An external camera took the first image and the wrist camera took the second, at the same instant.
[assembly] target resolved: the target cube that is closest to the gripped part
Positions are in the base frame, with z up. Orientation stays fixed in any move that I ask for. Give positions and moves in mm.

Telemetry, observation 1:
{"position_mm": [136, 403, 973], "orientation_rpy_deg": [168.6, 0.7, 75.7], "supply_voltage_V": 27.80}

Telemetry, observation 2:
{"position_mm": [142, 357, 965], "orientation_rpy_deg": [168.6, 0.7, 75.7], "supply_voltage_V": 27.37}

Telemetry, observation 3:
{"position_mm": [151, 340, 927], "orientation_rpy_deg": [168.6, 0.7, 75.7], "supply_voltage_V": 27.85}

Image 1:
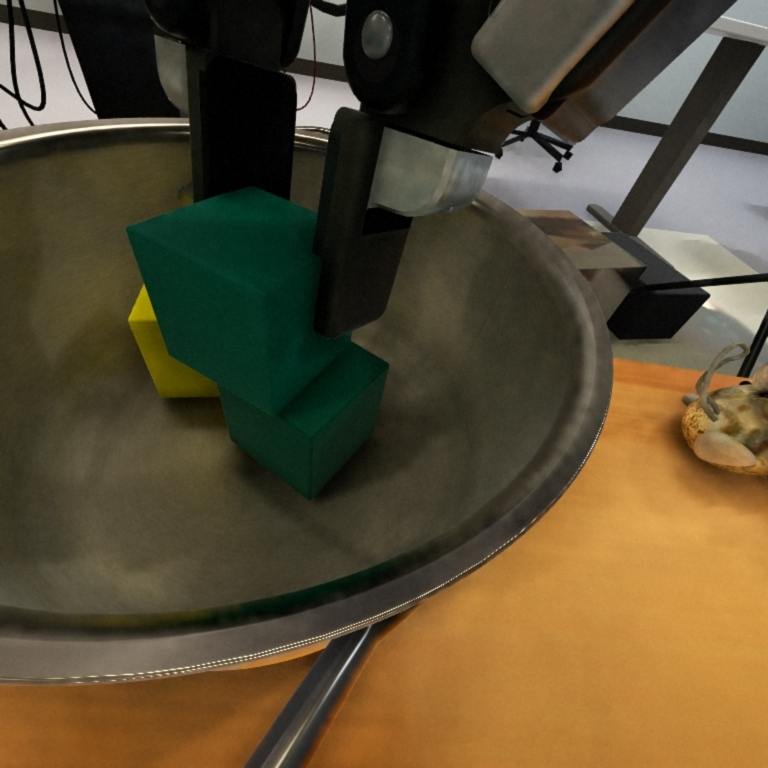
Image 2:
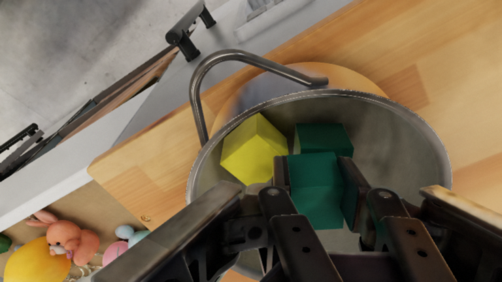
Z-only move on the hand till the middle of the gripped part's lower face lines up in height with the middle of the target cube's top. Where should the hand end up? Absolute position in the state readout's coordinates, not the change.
[151, 340, 926]
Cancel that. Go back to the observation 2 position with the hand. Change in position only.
[-9, 17, 38]
